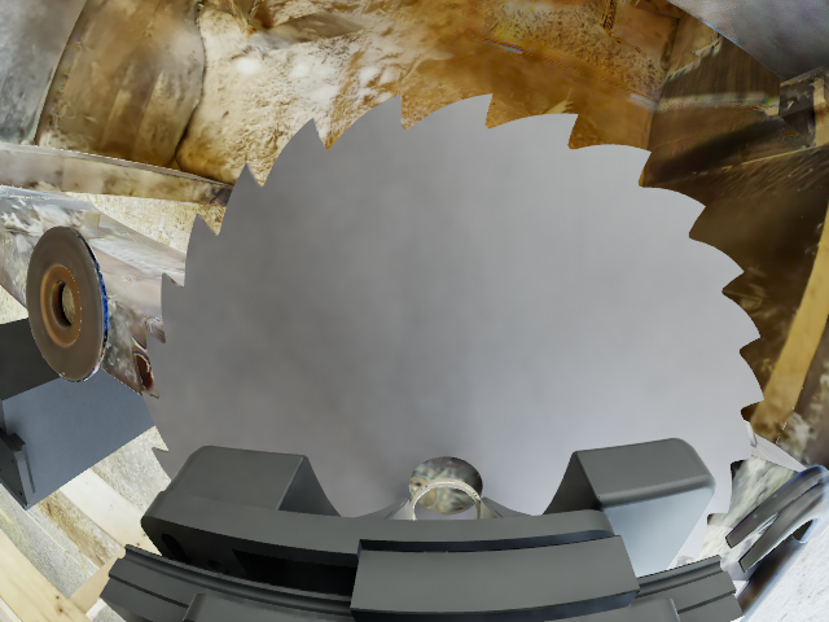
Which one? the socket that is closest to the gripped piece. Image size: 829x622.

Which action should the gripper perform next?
Swing the gripped piece's tail end 5 degrees away from the camera, pivoting on its leading end. Move the gripped piece 0.008 m toward the camera. Then guide it straight in.
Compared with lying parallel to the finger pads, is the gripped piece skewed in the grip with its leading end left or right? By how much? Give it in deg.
Can't tell exactly from this view: somewhere between 23 degrees left and 14 degrees right. A closer look or another angle would help.
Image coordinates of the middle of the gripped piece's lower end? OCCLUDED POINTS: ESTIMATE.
(444, 509)
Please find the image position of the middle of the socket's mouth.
(445, 487)
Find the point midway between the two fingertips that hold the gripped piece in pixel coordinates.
(443, 506)
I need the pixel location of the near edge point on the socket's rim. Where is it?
(447, 456)
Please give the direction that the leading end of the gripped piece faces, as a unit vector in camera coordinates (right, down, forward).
[0.07, -0.07, 0.99]
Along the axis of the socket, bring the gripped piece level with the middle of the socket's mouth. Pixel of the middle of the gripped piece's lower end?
(445, 502)
